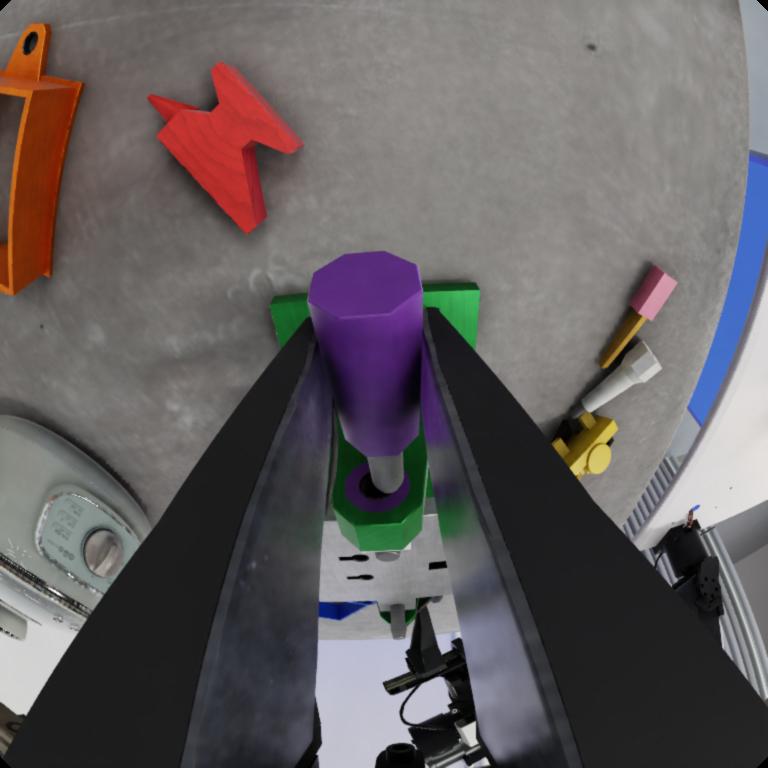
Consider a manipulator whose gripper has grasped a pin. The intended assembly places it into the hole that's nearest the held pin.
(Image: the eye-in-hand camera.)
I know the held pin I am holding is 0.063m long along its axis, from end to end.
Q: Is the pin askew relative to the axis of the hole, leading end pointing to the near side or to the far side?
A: far side
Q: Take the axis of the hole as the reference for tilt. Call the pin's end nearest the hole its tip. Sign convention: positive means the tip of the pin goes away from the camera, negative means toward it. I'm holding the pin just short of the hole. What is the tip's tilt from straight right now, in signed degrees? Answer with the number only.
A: 14
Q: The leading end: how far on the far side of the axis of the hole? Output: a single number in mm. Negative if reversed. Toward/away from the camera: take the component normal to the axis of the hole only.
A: -3
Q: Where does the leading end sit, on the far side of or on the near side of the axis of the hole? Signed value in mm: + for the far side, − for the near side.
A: -3
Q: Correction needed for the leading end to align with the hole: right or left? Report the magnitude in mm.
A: 3 mm left
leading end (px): (388, 483)
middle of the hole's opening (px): (377, 485)
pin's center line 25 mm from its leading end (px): (382, 435)
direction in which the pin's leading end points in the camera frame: [0.06, 0.62, 0.78]
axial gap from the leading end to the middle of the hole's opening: 5 mm
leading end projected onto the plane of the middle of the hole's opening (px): (389, 493)
